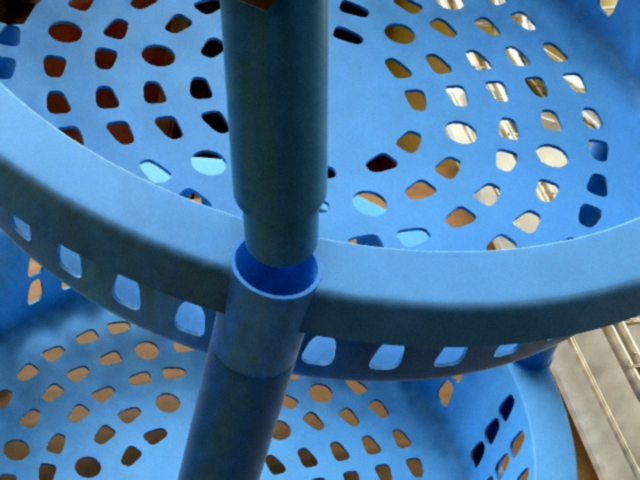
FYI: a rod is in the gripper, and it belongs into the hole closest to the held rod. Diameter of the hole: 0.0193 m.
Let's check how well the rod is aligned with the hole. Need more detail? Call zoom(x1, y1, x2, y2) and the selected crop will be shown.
zoom(90, 90, 410, 410)
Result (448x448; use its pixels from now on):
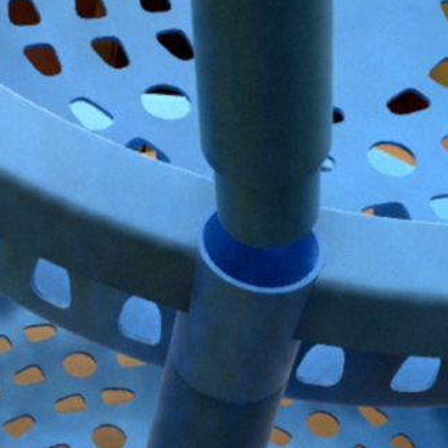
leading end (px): (268, 209)
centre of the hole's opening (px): (261, 243)
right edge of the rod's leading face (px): (319, 217)
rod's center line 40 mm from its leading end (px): (263, 46)
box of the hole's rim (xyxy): [204, 202, 317, 286]
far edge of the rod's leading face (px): (277, 170)
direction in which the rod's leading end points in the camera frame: [0.00, 0.62, 0.78]
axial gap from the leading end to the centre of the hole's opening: 7.9 mm
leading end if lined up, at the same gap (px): (270, 211)
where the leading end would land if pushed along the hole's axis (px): (259, 241)

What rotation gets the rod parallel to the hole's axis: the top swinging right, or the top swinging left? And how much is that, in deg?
right, 10 degrees

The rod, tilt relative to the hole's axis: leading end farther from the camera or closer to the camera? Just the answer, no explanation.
farther

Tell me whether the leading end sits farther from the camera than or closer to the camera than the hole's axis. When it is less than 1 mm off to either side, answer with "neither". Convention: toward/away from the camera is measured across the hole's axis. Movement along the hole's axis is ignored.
neither
